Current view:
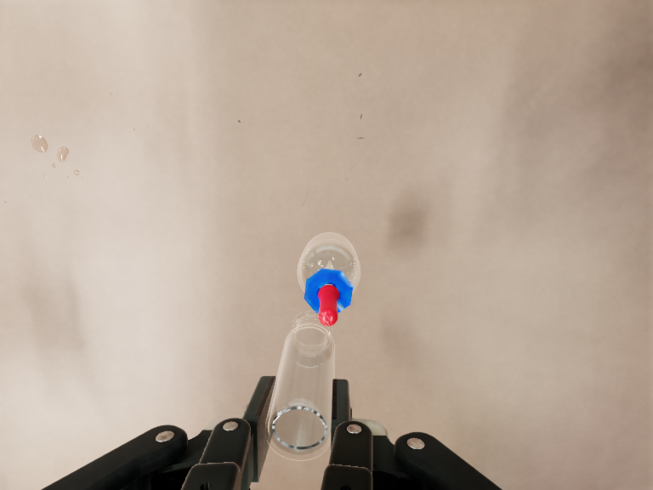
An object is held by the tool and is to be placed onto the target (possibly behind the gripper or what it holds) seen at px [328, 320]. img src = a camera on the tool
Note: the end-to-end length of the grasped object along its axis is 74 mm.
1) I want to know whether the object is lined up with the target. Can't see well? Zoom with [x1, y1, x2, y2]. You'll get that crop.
[250, 280, 350, 380]
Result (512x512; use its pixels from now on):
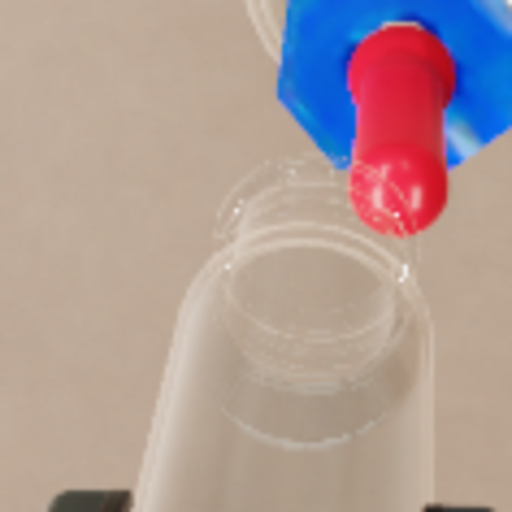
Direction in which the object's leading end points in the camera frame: [0.03, -0.32, 0.95]
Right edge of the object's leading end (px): [419, 247]
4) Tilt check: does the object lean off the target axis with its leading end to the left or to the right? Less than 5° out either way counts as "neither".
neither
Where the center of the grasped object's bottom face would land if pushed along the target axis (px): [325, 178]
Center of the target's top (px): [398, 205]
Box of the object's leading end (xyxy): [215, 149, 419, 326]
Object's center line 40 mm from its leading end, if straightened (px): [291, 444]
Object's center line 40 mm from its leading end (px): [287, 480]
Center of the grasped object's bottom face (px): [317, 239]
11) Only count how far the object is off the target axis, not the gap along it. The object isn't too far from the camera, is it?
No, it isn't.
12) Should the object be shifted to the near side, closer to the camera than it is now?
No
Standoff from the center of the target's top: 16.0 mm
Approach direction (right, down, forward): [0.02, -0.23, 0.97]
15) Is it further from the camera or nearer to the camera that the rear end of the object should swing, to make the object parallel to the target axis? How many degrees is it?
Nearer, 5.6°
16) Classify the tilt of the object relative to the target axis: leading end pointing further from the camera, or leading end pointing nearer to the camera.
Nearer
